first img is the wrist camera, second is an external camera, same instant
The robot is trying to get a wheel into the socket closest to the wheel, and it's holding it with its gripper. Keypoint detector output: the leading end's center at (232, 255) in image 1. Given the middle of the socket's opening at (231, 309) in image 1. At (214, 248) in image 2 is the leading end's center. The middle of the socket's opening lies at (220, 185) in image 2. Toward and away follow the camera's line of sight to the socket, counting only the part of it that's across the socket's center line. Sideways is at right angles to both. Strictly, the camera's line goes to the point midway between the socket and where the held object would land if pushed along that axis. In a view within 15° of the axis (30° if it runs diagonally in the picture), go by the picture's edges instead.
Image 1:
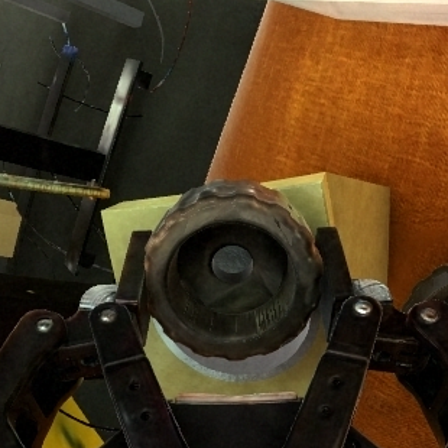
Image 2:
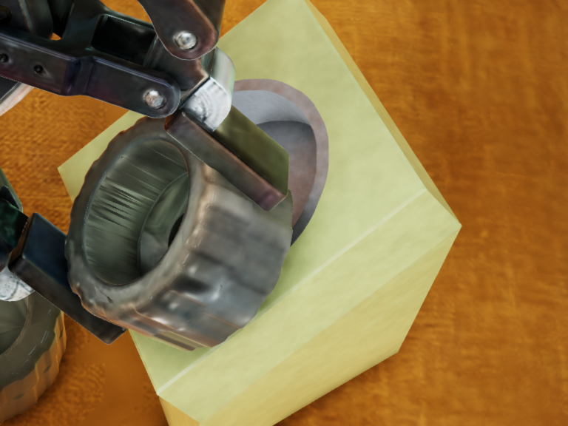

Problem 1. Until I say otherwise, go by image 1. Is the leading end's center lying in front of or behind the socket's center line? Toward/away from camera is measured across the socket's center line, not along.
in front

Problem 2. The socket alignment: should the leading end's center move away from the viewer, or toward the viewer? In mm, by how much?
24 mm away

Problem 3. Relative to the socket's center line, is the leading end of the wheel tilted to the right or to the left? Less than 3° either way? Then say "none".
left

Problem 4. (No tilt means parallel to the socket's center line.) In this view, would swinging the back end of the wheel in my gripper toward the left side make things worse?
No
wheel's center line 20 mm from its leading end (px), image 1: (231, 273)
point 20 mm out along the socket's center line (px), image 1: (218, 329)
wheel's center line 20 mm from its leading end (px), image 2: (162, 224)
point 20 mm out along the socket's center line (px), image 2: (183, 153)
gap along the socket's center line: 9 mm
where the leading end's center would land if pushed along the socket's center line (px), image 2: (231, 261)
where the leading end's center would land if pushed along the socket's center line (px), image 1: (238, 248)

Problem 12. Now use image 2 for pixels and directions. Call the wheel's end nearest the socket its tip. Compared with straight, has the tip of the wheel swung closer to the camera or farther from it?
closer

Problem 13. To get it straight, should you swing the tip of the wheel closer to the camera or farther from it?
farther
